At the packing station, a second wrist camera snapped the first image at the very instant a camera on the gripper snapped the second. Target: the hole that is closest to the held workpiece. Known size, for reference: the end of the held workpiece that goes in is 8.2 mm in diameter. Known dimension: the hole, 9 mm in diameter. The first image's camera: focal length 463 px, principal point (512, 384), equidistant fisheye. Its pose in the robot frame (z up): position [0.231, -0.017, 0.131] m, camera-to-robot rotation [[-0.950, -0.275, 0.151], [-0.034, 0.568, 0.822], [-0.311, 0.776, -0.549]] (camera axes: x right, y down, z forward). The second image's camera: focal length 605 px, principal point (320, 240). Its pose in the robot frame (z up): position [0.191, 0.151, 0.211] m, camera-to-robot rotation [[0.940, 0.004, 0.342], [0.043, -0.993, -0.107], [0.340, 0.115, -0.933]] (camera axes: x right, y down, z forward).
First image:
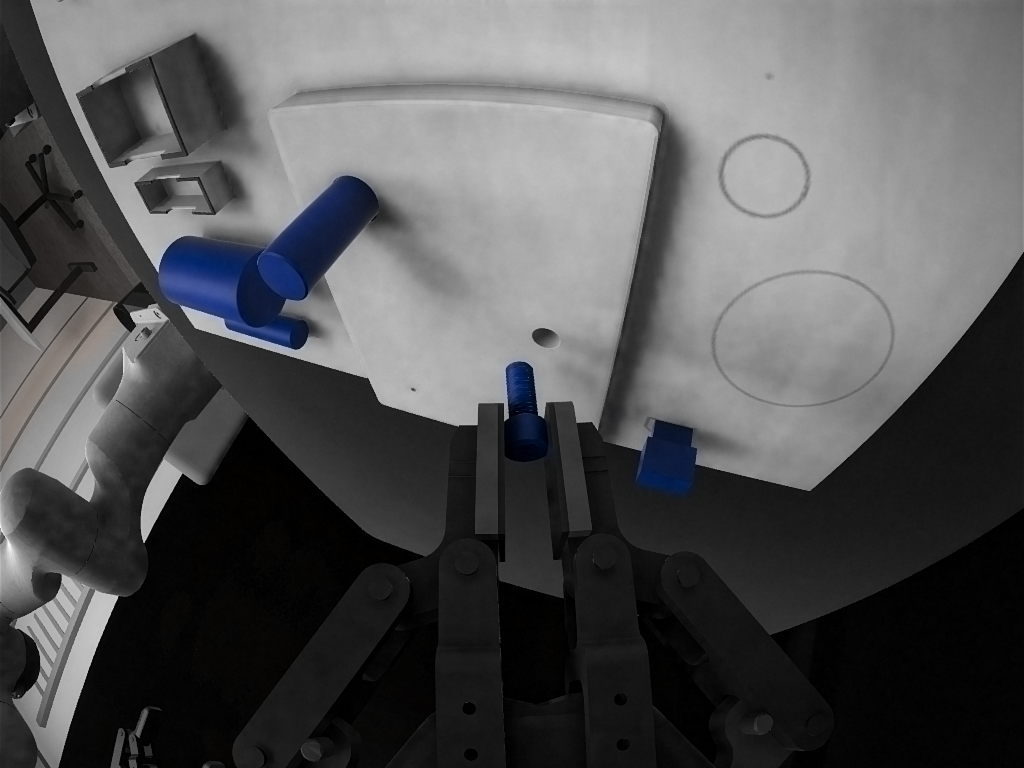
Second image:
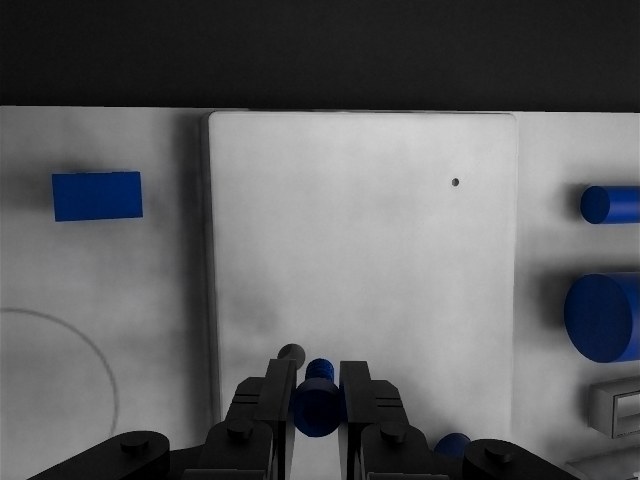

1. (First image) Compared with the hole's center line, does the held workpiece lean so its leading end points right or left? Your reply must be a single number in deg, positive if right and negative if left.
-21

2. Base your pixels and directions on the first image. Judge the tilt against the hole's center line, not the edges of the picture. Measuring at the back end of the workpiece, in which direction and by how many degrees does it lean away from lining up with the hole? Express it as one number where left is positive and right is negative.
-21°

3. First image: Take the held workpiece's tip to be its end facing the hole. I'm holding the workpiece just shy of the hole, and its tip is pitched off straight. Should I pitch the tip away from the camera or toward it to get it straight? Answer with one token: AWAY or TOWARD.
TOWARD
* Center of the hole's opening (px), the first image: (546, 338)
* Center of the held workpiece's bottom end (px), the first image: (519, 369)
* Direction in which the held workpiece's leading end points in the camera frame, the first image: [-0.06, -0.79, 0.61]
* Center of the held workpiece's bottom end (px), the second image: (320, 371)
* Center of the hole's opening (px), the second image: (291, 357)
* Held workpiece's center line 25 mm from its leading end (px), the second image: (317, 408)
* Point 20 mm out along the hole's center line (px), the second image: (312, 379)
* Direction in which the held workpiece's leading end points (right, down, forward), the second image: [0.03, -0.16, 0.99]
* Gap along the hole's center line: 14.4 mm
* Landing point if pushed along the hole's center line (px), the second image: (304, 356)
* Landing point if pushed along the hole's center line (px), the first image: (533, 335)

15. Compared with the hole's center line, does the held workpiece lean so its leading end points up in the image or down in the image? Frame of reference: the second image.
Up

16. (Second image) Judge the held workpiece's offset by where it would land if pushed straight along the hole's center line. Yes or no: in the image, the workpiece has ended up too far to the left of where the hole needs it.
No

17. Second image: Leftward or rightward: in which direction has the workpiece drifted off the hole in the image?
Rightward

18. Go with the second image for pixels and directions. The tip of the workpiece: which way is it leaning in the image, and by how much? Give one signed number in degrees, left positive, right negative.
-22°

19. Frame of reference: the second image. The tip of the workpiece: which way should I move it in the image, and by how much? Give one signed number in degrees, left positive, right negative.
22°
